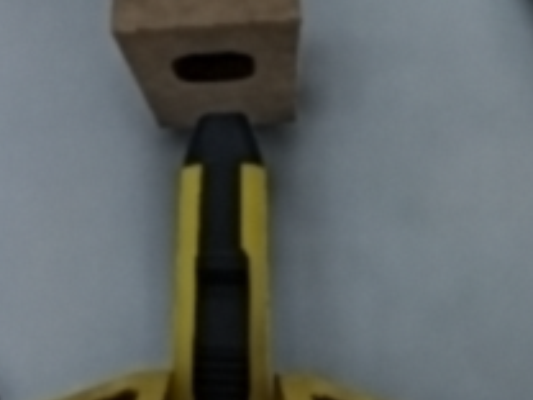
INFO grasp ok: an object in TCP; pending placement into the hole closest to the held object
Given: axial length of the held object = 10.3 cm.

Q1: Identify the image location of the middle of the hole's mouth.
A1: [213, 68]
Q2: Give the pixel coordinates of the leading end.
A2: [224, 120]
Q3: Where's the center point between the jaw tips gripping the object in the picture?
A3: [220, 397]
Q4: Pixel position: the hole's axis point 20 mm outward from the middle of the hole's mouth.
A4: [214, 168]
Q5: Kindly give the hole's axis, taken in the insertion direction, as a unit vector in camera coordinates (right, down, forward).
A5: [0.00, -0.96, 0.29]
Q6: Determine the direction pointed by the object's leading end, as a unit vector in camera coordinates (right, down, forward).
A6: [0.02, -0.94, 0.34]
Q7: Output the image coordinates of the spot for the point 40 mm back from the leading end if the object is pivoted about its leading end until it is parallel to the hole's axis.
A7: [226, 352]
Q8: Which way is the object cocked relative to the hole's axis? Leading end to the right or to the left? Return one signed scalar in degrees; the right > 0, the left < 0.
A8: 1
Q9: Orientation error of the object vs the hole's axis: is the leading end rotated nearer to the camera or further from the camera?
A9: further
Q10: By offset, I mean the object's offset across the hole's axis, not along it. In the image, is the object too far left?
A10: No
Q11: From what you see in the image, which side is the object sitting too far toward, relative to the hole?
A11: The right
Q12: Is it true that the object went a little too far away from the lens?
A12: No
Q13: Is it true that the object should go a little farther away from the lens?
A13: Yes
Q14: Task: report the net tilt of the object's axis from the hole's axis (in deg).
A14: 3°
